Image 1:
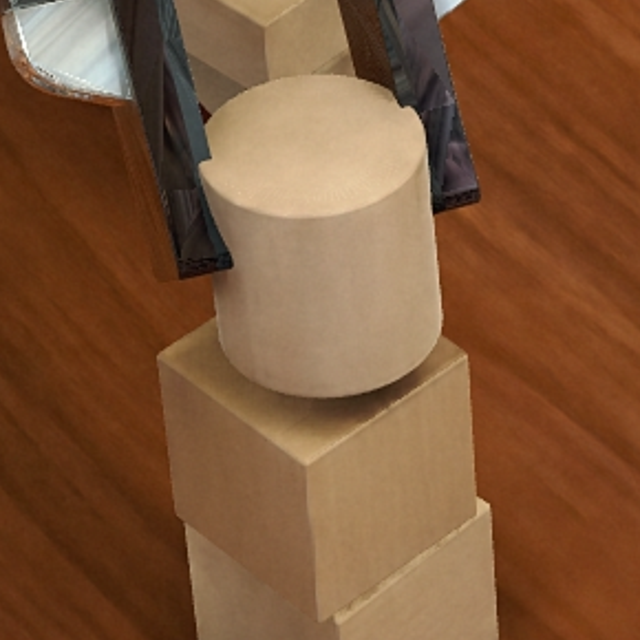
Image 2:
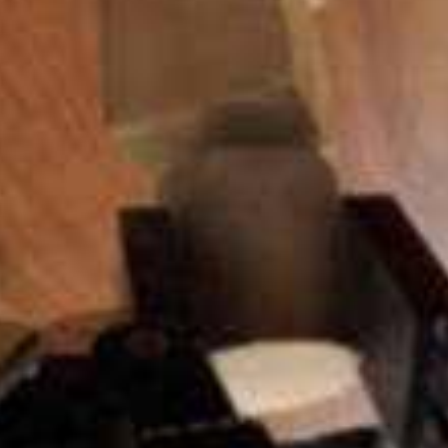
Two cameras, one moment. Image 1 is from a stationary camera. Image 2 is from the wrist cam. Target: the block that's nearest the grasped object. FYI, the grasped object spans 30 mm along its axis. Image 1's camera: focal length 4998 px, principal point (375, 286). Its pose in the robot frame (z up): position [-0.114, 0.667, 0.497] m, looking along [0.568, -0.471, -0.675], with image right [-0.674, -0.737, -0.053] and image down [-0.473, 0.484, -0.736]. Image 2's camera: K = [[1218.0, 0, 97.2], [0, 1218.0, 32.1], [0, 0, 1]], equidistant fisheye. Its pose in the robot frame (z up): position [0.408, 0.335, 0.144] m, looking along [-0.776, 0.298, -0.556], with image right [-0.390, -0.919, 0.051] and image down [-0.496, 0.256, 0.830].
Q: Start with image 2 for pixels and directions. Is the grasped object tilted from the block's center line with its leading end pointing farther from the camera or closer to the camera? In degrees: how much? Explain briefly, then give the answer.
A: If it were straight, the grasped object would be seen about 64° from end-on
It's seen about 61° from end-on
Its back end leans 64 - 61 = 3° closer to the camera, so its leading end points farther from the camera
So: Farther, 3°

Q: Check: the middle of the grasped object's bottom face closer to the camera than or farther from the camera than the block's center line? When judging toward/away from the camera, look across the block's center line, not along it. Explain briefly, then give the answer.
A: Image 2: leading end at (244, 191), block at (227, 152)
Image 1: leading end at (330, 326), block at (311, 352)
Let g be the gap along the axis, d the offset away from image 2's camera, and s the offset to the right in image 2
s ≈ 1.8 mm
In image 2 it looks 6.2 mm out along the axis: 0.89 g + 0.46 d = 6.2
In image 1 it looks 3.0 mm out along the axis: 0.73 g - 0.62 d + 0.28 s = 3.0
Solving: g = 5.6 mm, d = 2.6 mm
So: Farther
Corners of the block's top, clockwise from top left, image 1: (152, 352), (319, 244), (472, 351), (304, 465)
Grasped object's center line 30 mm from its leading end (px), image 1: (311, 141)
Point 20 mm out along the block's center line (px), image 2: (242, 275)
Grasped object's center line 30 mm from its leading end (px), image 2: (267, 379)
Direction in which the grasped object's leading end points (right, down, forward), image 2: [-0.05, -0.80, 0.60]
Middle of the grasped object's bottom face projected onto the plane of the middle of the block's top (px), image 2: (240, 158)
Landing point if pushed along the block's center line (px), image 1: (333, 358)

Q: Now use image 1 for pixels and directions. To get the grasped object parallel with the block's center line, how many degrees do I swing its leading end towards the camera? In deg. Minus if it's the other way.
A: -3

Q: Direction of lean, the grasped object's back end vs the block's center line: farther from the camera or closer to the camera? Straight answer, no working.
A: Farther
